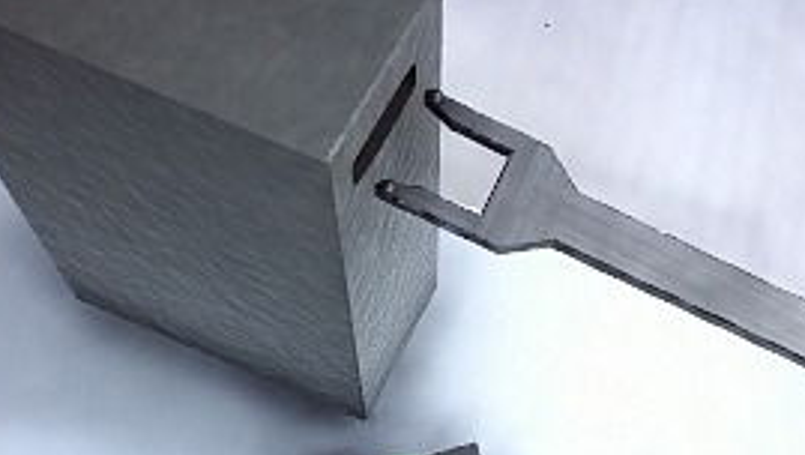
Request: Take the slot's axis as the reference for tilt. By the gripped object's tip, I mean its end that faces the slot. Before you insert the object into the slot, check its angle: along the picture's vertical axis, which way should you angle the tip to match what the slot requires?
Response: Down
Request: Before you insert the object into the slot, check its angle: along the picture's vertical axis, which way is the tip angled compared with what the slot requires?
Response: Up
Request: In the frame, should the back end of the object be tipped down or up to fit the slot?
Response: up
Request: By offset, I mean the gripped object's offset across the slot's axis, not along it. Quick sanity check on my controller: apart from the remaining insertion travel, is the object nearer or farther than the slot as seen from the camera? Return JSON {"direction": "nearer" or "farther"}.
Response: {"direction": "farther"}
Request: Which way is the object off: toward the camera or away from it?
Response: Away from the camera, 2.1 mm.
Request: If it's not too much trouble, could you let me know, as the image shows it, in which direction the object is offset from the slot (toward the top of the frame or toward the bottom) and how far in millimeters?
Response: Toward the bottom of the frame, 1.0 mm
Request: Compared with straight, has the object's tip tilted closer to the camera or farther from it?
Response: Closer to the camera.
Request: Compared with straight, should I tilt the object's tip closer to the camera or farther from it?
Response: Farther from the camera.
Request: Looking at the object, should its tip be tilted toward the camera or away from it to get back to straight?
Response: away
